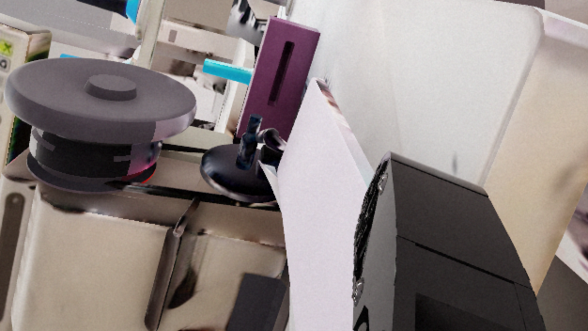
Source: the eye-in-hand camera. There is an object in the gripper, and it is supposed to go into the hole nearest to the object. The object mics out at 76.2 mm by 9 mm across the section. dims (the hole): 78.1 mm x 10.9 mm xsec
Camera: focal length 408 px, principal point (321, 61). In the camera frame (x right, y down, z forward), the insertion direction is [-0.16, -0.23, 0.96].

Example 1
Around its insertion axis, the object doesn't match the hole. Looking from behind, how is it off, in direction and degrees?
Clockwise by 2°
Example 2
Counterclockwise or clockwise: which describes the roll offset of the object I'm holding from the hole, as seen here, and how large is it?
Clockwise, 2°.
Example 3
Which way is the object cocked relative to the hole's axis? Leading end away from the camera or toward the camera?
toward
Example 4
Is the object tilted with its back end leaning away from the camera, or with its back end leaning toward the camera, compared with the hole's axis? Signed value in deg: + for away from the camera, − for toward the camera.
+2
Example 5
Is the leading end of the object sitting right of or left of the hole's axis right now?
right
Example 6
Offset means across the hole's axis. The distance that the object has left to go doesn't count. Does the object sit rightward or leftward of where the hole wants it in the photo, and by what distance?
Rightward, 4.5 mm
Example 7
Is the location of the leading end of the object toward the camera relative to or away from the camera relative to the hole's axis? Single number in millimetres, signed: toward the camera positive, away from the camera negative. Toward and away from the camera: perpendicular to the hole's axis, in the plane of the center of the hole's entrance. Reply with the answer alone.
+11.4
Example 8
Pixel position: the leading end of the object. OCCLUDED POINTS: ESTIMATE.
(299, 125)
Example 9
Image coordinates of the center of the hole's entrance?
(280, 74)
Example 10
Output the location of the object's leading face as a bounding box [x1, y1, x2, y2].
[277, 76, 323, 171]
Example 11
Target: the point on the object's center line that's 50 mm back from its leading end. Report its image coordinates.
(309, 161)
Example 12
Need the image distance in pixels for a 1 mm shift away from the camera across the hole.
0.9
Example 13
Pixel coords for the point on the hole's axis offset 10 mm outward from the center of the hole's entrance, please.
(281, 76)
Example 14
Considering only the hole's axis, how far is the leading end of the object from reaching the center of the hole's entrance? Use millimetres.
Can't tell exactly from this far: roughly 157 to 205 mm. A closer look would settle it.
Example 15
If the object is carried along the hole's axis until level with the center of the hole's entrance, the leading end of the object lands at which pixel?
(282, 63)
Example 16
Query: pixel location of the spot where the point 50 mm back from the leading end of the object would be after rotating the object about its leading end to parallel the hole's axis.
(309, 158)
